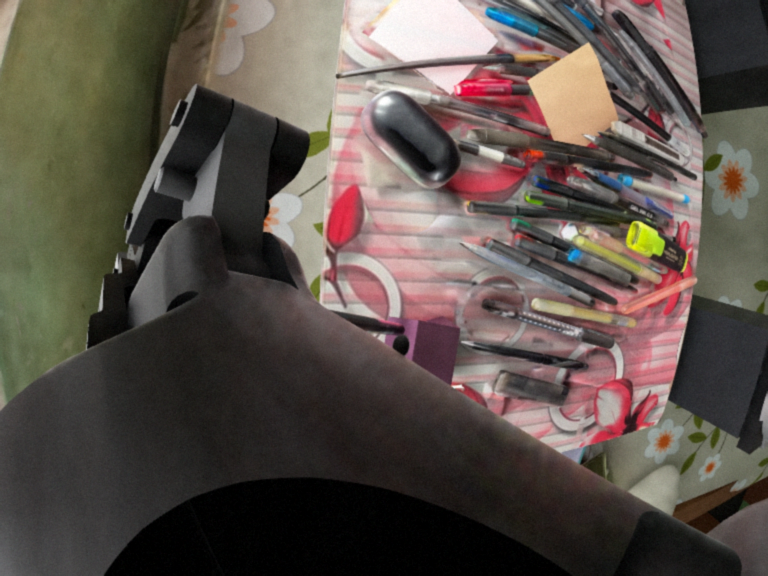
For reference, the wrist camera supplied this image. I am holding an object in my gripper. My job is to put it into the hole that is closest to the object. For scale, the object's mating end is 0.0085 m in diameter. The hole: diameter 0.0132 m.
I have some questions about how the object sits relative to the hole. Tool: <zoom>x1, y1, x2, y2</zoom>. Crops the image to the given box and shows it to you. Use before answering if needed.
<zoom>330, 290, 430, 390</zoom>
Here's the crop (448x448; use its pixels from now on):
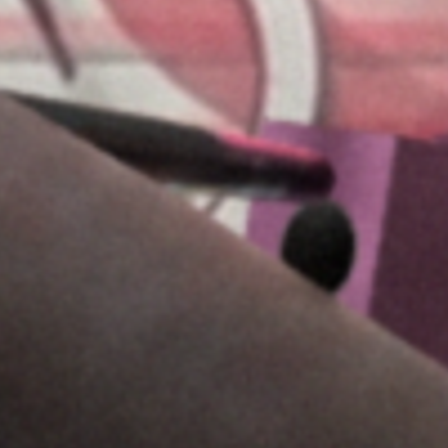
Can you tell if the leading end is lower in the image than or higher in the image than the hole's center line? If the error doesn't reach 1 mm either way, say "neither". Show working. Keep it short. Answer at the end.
Leading end at x=321, y=180, hole at x=317, y=250
Gap along the axis ≈ 0.5 mm
Pushed straight in, it lands at x=324, y=180
Its miss has a component of 70.1 px toward the top of the picture
Scale that way ≈ 7.34 px/mm
Offset = 70.1 / 7.34 = 9.6 mm
So: Higher
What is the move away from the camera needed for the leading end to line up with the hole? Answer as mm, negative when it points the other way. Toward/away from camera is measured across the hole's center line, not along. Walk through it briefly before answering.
Leading end at x=321, y=180, hole at x=317, y=250
Gap along the axis ≈ 0.5 mm
Pushed straight in, it lands at x=324, y=180
Its miss has a component of 3.4 px further from the camera
Scale that way ≈ 5.37 px/mm
Offset = 3.4 / 5.37 = 0.6 mm
So: -0.6
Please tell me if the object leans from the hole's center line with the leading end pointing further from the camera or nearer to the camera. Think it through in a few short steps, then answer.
If it were straight, the object would be seen about 43° from end-on
It's seen about 46° from end-on
Its rear end leans 46 - 43 = 3° further from the camera, so its leading end points nearer to the camera
So: Nearer
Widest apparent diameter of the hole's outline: 97 px
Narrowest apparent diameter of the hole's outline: 71 px
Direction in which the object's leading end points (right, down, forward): [0.74, 0.19, 0.64]
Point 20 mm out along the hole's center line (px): x=211, y=237
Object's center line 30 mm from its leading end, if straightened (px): x=158, y=152
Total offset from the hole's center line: 9.6 mm
